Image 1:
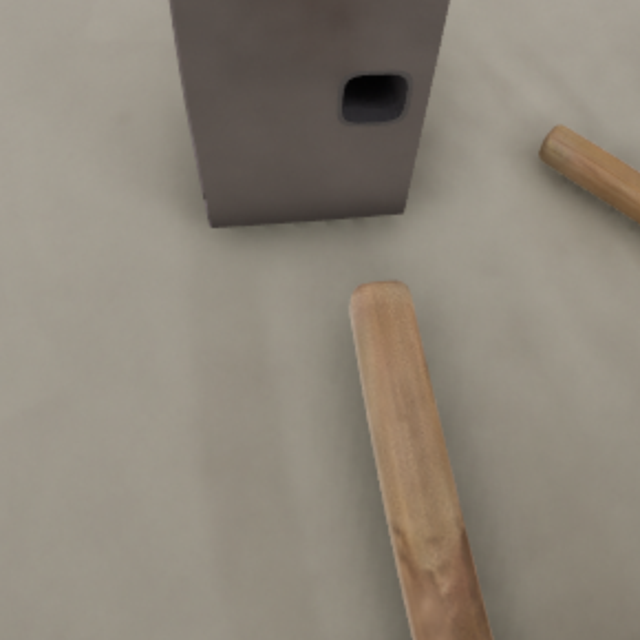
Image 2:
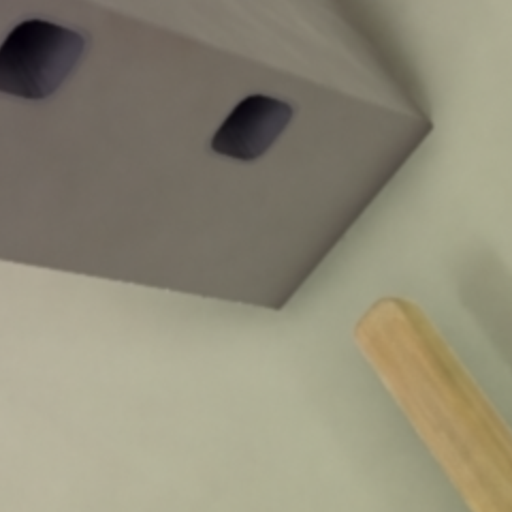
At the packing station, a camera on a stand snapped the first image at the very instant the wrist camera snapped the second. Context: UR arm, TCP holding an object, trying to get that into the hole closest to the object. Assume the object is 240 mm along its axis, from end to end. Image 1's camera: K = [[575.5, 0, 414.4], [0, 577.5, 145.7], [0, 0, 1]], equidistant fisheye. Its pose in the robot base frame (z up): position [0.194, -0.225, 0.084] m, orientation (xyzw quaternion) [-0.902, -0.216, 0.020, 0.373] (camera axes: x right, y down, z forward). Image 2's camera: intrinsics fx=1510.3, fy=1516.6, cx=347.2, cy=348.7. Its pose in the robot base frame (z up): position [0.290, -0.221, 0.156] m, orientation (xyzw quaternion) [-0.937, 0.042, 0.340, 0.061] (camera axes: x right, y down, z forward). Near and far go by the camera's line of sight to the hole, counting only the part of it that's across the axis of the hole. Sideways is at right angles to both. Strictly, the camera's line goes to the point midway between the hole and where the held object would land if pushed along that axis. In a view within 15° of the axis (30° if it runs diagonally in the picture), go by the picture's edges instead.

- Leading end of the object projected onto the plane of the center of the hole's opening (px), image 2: (274, 161)
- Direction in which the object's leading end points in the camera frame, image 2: [-0.51, -0.73, 0.45]

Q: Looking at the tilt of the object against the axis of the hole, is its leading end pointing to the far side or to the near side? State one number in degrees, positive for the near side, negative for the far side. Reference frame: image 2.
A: 2.4

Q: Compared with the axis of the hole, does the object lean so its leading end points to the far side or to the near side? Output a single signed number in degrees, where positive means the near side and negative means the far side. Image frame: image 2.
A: 2.4
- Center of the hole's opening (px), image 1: (374, 99)
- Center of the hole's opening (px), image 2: (252, 128)
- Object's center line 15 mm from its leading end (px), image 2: (449, 411)

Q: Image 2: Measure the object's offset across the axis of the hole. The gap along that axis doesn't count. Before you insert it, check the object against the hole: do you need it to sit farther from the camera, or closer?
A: Closer

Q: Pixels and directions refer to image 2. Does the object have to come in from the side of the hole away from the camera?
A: Yes
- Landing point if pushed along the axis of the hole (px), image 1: (347, 135)
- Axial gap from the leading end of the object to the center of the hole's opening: 0.0263 m
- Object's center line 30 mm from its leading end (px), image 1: (428, 536)
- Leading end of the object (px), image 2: (379, 313)
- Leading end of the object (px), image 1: (377, 290)
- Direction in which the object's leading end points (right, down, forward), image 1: [-0.20, -0.76, 0.62]

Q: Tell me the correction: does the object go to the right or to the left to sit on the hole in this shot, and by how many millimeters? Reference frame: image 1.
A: To the right, 5.0 millimeters

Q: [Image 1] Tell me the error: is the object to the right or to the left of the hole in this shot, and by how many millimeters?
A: To the left, 5.0 millimeters
